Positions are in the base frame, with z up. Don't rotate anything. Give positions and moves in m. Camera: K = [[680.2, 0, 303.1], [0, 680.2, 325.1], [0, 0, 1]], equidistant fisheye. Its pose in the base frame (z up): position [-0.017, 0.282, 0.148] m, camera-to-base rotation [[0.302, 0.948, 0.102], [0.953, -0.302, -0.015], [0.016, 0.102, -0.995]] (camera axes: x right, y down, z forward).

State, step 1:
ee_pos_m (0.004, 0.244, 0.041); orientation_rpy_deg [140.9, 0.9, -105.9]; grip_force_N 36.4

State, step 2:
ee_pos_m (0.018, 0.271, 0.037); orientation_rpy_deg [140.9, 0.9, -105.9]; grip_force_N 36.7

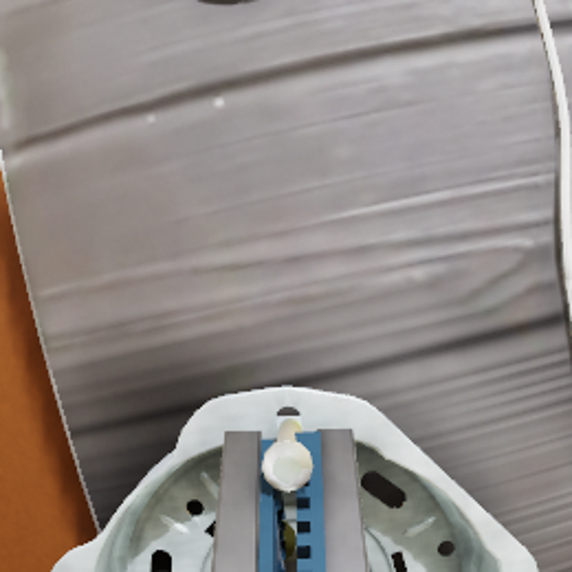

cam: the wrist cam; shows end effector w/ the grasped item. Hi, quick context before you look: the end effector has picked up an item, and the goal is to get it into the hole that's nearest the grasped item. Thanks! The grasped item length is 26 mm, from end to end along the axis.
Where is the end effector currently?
(0.018, 0.271, 0.037)
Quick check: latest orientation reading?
[140.9, 0.9, -105.9]
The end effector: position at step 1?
(0.004, 0.244, 0.041)
